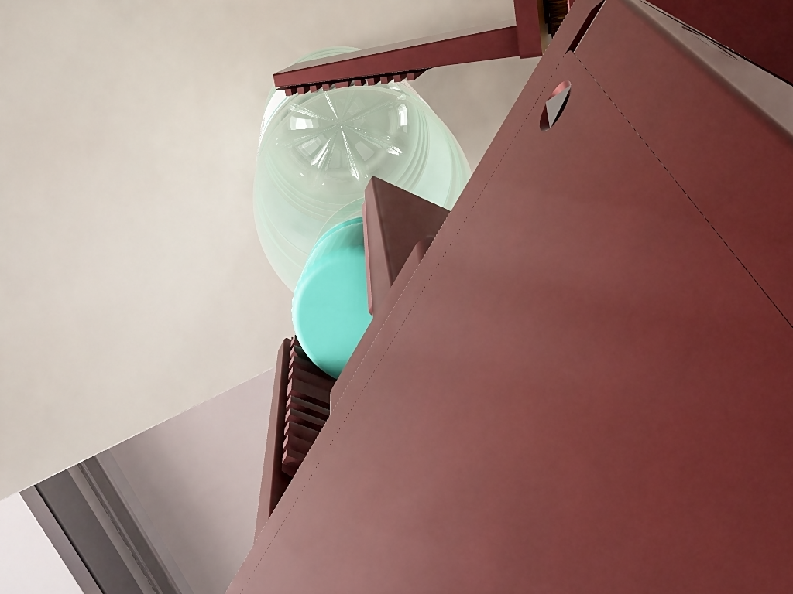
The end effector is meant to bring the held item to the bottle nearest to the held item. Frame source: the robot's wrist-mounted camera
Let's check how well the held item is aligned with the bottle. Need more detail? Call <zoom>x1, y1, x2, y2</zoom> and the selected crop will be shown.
<zoom>240, 130, 520, 410</zoom>
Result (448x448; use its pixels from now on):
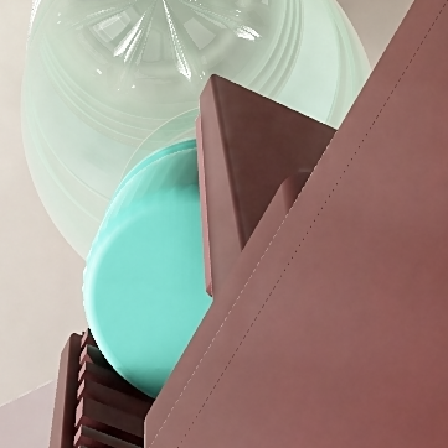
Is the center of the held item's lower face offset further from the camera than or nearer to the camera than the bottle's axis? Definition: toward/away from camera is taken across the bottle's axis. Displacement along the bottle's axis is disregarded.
Nearer
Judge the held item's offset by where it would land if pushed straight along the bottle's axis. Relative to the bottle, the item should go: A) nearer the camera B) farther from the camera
B
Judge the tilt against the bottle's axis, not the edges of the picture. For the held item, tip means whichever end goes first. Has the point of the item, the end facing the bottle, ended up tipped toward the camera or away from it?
Toward the camera
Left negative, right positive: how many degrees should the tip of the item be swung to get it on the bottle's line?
-14°
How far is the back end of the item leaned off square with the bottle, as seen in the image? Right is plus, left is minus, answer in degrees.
-14°
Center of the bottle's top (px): (230,218)
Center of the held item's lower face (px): (225,249)
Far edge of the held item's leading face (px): (258,356)
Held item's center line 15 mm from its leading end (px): (209,299)
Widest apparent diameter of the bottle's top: 234 px
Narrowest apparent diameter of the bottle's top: 219 px
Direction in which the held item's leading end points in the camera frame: [0.12, -0.43, 0.90]
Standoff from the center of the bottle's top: 16 mm
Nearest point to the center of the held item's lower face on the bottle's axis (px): (242,255)
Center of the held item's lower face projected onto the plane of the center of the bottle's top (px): (215,213)
